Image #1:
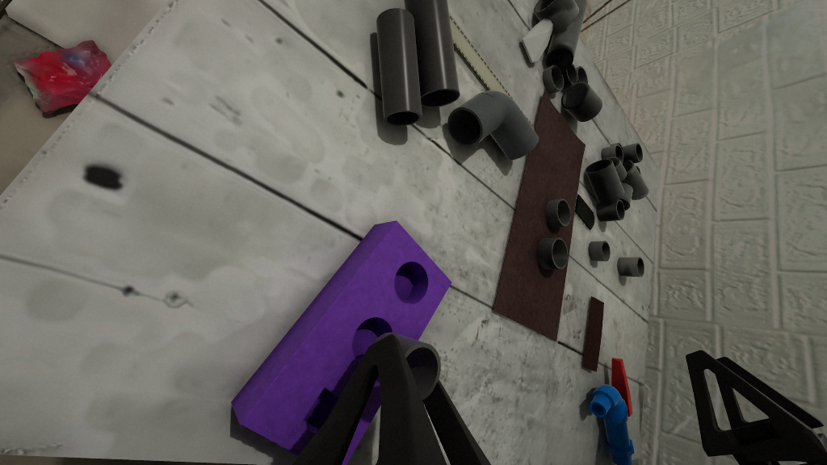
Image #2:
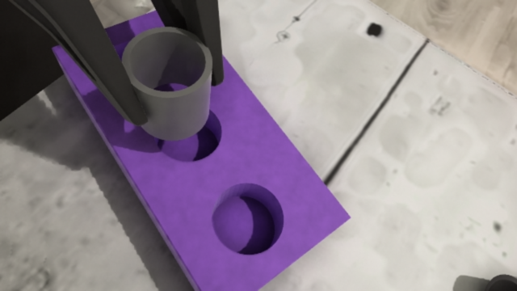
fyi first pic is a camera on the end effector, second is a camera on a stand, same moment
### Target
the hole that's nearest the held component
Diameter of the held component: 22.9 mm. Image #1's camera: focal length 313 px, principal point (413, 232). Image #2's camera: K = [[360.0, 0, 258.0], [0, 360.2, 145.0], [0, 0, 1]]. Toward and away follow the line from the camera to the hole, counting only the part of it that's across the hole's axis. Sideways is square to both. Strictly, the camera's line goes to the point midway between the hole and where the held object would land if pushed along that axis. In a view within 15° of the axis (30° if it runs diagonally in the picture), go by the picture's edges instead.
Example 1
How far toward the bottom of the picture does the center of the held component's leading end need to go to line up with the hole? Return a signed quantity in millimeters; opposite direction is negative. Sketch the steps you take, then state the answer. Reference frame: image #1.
Leading end at (388, 357), hole at (373, 341)
Gap along the axis ≈ 13.1 mm
Pushed straight in, it lands at (374, 351)
Its miss has a component of 8.7 px toward the bottom of the picture
Scale that way ≈ 2.12 px/mm
Offset = 8.7 / 2.12 = 4.1 mm
Final answer: -4.1
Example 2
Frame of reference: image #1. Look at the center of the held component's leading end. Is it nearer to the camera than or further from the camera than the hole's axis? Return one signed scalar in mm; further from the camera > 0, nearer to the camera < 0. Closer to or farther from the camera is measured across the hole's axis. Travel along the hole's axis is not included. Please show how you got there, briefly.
Image #1: leading end at (388, 357), hole at (373, 341)
Image #2: leading end at (173, 108), hole at (188, 130)
Let g be the gap along the axis, d the offset away from image #1's camera, and s the offset downward in image #1
s ≈ 4.1 mm
In image #1 it looks 9.2 mm out along the axis: 0.54 g + 0.84 d - 0.02 s = 9.2
In image #2 it looks 7.2 mm out along the axis: 0.47 g - 0.61 d + 0.64 s = 7.2
Solving: g = 13.1 mm, d = 2.6 mm
Final answer: 2.6
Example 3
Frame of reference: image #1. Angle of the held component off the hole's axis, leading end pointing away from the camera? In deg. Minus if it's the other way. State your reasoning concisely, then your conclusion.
Leading end at (388, 357)
20 mm back along its center line: (414, 369)
If it were straight, that would be at (413, 368)
The difference has a component of 0.3 px further from the camera
At about 1.83 px/mm, that's 0.3 / 1.83 = 0.2 mm
Its tail end leans asin(0.2 / 20) = 1° that way, so its leading end points nearer to the camera
Final answer: -1
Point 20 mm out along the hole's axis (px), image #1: (395, 350)
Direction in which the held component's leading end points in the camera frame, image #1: [-0.61, 0.07, 0.79]
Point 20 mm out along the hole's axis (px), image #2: (187, 100)
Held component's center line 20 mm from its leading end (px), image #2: (169, 69)
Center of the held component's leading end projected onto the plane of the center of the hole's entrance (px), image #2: (174, 128)
